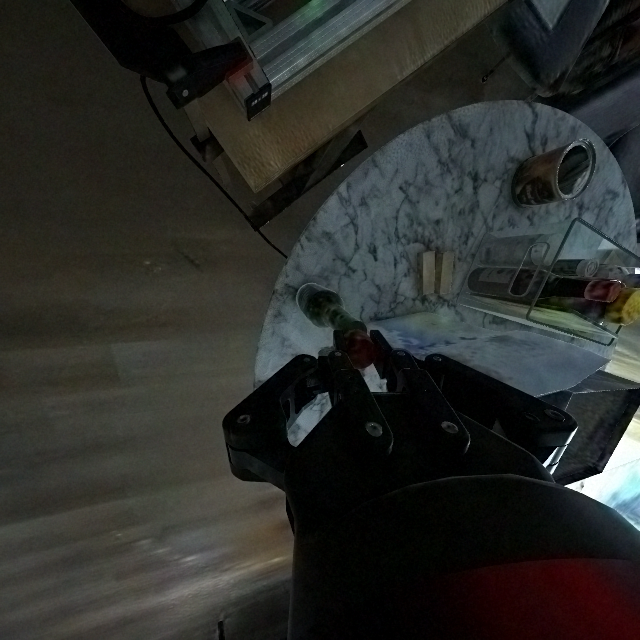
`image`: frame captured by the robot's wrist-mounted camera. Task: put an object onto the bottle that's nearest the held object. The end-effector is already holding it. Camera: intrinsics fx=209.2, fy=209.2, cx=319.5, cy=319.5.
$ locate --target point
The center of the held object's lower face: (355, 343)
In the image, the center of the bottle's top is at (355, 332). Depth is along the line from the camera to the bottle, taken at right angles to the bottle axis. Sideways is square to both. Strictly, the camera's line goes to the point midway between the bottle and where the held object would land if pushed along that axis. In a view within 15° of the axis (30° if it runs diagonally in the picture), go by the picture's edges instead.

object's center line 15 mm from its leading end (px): (358, 352)
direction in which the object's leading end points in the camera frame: [-0.02, -0.34, 0.94]
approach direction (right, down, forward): [-0.26, -0.27, 0.93]
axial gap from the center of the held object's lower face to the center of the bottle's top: 11.1 mm
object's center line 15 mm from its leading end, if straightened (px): (363, 351)
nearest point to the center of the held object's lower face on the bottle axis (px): (361, 337)
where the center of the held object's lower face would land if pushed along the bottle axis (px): (349, 338)
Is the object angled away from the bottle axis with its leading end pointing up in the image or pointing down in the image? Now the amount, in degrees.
up, 12°
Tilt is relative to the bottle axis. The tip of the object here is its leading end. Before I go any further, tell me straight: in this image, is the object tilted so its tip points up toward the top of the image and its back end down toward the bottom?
Yes
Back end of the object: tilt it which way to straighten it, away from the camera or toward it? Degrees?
Away from the camera, 8°
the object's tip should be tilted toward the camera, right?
yes
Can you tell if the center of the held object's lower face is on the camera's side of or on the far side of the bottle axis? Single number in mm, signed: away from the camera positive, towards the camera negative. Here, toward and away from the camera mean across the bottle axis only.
-0.7
